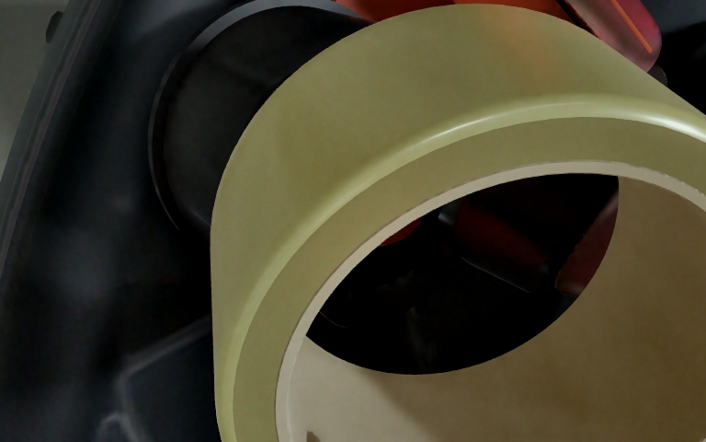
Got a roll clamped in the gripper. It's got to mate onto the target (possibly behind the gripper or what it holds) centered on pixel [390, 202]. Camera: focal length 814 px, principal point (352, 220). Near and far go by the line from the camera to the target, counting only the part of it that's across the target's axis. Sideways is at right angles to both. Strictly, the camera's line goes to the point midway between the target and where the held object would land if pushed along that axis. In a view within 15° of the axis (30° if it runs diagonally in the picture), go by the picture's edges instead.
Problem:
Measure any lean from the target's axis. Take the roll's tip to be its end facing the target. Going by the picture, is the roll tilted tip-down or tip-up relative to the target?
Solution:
tip-up
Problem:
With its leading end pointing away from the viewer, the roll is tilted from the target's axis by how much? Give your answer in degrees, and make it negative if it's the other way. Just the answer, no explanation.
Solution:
11
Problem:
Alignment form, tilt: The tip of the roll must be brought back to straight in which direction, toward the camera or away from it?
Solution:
The tip must be brought back 11° toward the camera.
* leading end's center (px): (446, 233)
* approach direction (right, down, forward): [-0.49, -0.31, 0.82]
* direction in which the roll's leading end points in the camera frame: [-0.17, -0.50, 0.85]
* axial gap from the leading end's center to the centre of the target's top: 23 mm
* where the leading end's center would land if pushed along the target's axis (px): (389, 202)
